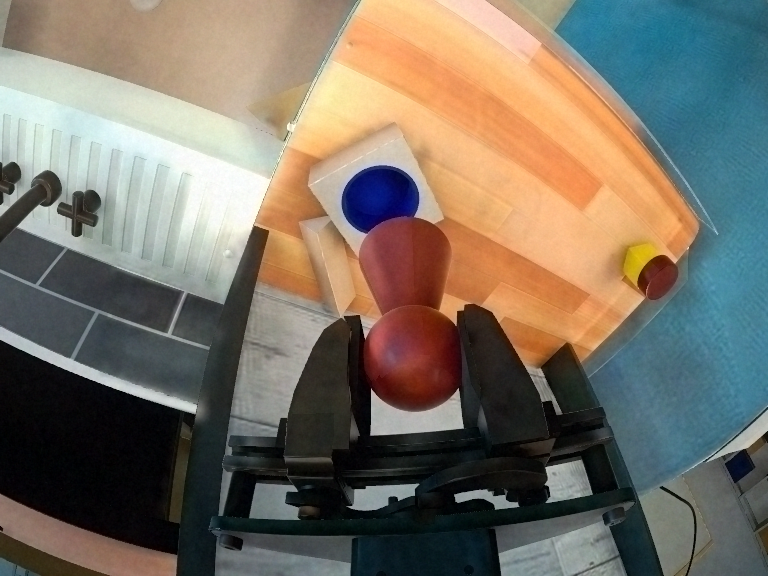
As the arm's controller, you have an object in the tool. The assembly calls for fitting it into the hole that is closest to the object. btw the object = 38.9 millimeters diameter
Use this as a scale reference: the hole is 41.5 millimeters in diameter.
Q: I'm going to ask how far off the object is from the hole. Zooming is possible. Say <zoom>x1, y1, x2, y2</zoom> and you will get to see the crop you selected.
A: <zoom>170, 10, 620, 460</zoom>
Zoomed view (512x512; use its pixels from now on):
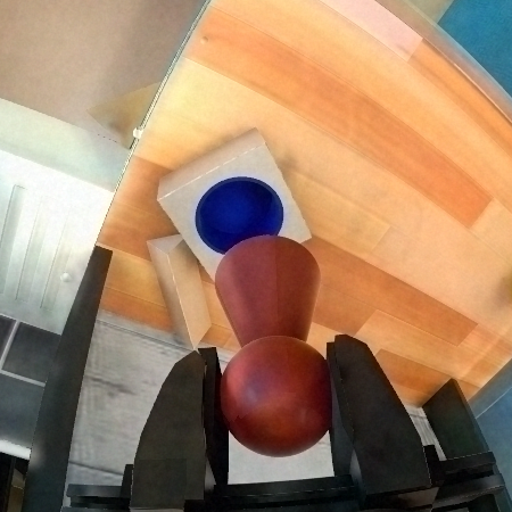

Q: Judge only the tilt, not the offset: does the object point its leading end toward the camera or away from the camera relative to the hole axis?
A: Away

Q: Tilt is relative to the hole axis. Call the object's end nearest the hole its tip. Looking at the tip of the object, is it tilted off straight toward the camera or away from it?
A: Away

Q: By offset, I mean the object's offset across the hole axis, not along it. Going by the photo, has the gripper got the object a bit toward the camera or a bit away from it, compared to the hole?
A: A bit toward the camera, 6.5 mm.

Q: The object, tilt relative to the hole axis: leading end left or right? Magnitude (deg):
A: Right, 6.6 degrees

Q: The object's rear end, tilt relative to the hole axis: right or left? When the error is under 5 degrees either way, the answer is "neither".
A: Left

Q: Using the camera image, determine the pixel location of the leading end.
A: (267, 281)

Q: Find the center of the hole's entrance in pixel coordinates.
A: (239, 218)

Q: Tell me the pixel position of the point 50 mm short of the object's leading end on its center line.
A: (275, 380)

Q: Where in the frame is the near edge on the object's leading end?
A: (255, 235)

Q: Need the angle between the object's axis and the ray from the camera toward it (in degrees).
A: 33.0 degrees

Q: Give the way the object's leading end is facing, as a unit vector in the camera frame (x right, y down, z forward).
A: [0.00, -0.61, 0.79]

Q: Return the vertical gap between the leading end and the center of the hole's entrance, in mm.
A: 68.5 mm

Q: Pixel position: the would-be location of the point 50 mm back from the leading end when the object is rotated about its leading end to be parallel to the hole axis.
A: (297, 382)

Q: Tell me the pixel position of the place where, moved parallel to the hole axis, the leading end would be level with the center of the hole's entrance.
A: (244, 205)
